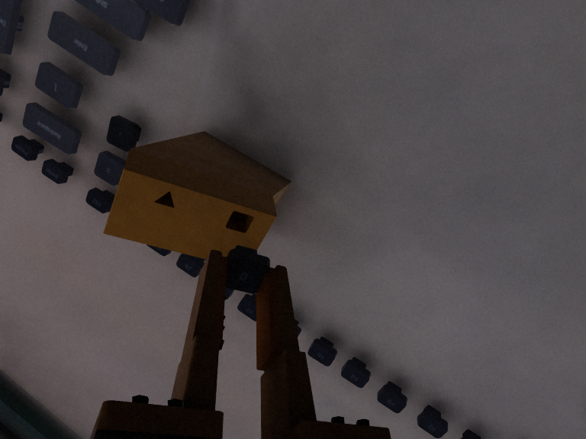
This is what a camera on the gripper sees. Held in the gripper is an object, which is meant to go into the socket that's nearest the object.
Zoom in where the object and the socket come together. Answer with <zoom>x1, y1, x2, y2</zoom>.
<zoom>190, 200, 290, 300</zoom>
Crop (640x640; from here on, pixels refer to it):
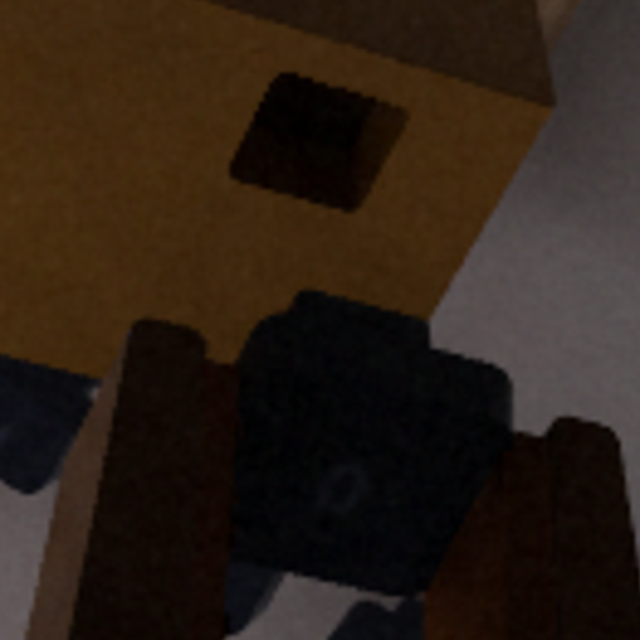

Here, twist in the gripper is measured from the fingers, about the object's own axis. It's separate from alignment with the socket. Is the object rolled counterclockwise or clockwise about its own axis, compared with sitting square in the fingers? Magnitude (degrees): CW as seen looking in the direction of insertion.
Clockwise, 1.8 deg

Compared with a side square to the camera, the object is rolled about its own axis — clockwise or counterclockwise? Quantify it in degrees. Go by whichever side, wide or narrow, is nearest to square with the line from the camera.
Clockwise, 24.9 deg

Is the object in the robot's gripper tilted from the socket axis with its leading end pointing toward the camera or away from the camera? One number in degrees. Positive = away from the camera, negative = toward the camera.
2.4

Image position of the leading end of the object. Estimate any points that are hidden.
[340, 356]

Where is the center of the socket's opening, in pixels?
[318, 144]

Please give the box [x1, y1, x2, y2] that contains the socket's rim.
[223, 69, 414, 215]

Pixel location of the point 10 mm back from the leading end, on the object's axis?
[348, 467]

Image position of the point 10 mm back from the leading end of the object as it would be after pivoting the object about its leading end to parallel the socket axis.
[350, 473]

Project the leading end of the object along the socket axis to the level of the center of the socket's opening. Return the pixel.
[323, 149]
